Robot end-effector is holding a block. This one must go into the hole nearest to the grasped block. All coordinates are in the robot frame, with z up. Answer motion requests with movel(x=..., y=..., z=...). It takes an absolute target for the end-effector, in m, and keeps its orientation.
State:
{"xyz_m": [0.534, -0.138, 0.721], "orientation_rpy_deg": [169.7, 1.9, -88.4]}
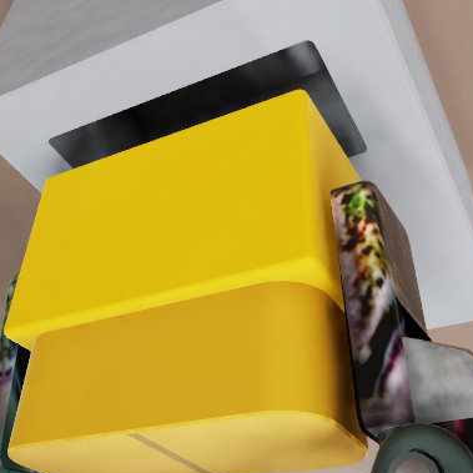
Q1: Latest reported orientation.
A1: [169.7, 1.9, -88.4]
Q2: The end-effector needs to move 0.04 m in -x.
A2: movel(x=0.494, y=-0.138, z=0.721)
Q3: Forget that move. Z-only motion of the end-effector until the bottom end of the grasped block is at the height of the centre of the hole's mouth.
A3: movel(x=0.534, y=-0.138, z=0.711)
